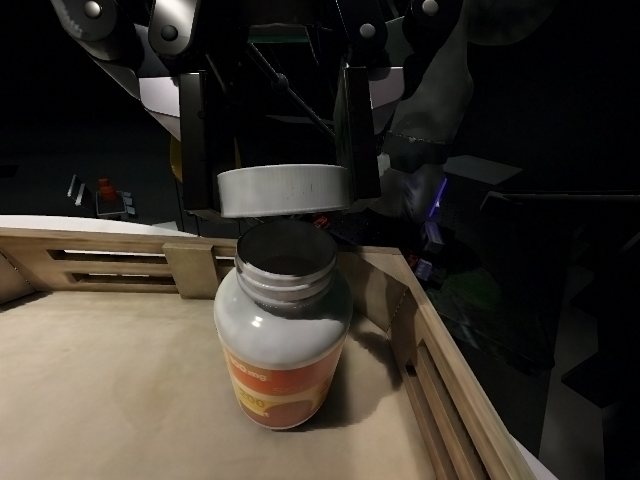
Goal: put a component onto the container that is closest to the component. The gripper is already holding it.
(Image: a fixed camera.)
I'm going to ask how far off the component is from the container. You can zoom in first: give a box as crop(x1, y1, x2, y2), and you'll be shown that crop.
crop(170, 140, 350, 320)
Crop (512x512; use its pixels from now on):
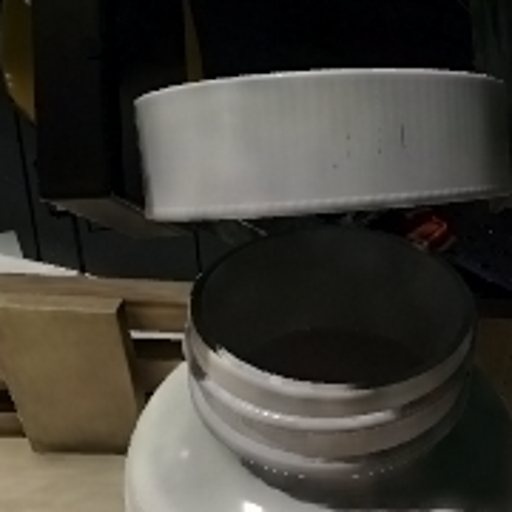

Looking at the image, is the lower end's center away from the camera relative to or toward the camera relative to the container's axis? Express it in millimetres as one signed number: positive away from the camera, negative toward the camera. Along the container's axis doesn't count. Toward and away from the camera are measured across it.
-0.3

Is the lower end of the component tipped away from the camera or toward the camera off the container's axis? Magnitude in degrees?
25.3 degrees toward

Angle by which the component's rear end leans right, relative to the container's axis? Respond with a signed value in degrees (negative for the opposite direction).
-6.8

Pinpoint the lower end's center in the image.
[337, 203]

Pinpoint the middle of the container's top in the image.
[335, 292]

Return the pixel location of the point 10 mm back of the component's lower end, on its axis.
[329, 111]

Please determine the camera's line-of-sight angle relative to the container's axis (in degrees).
54.4

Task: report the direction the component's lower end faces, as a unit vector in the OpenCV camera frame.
[0.07, 0.98, 0.17]

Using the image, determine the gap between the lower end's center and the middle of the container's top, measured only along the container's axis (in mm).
12.6

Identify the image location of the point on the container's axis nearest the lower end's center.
[337, 202]

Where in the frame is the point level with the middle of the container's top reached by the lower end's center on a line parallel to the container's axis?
[335, 294]
